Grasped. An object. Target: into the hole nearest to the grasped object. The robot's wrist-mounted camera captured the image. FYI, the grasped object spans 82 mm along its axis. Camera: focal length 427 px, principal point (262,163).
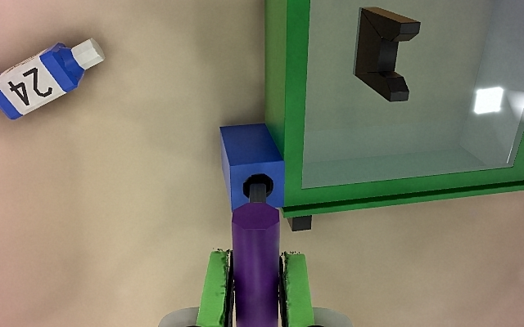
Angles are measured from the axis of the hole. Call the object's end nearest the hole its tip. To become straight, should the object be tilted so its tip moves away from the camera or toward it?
It should be tilted so its tip moves toward the camera.
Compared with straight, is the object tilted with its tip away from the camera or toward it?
It's tilted with its tip away from the camera.
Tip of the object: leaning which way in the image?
Right
